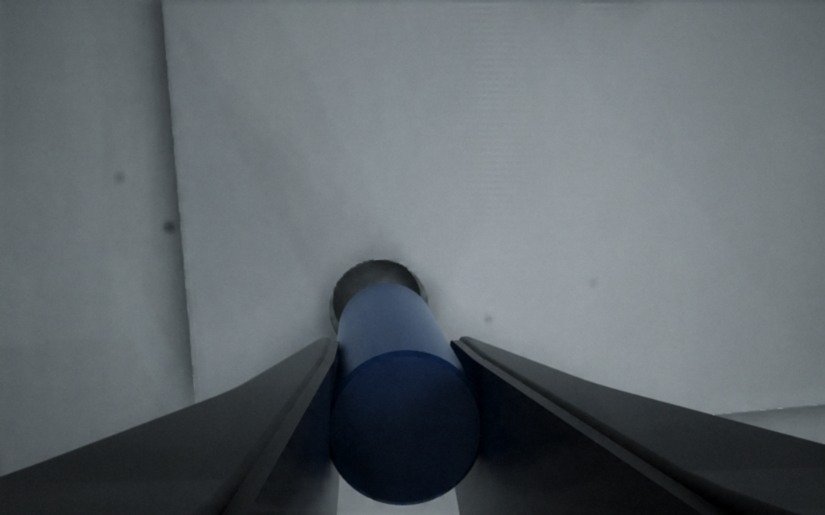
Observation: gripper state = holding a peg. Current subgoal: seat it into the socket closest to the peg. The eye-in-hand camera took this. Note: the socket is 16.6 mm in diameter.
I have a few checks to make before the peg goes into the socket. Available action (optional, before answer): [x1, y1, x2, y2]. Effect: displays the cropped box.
[280, 215, 580, 515]
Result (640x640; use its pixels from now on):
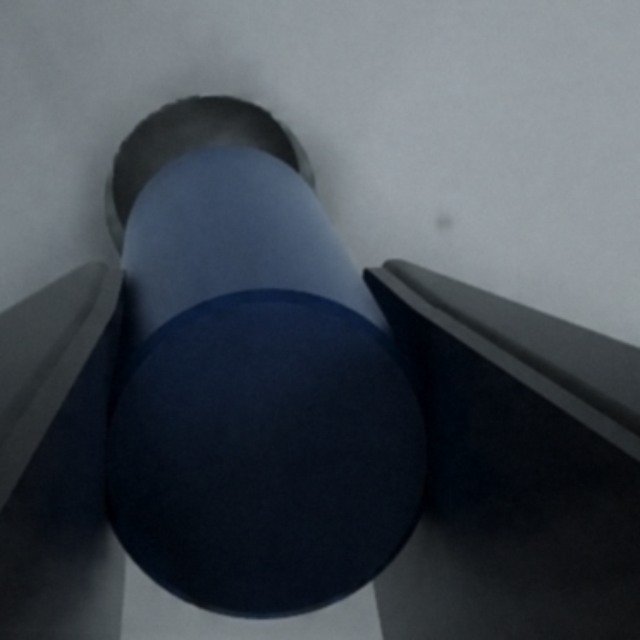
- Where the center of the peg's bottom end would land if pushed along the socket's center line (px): (225, 239)

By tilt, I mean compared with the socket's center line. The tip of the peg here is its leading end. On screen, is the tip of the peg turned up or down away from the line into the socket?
up

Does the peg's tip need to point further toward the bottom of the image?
Yes
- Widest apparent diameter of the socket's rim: 211 px
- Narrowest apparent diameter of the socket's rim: 205 px
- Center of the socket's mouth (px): (211, 200)
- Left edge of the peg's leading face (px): (124, 245)

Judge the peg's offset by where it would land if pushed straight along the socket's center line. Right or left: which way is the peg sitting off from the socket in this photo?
right

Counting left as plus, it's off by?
-1 mm
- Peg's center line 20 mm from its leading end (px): (238, 305)
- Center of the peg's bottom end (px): (226, 244)

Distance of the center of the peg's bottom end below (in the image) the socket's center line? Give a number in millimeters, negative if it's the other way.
3

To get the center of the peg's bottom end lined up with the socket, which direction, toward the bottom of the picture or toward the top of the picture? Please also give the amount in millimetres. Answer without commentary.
3 mm up
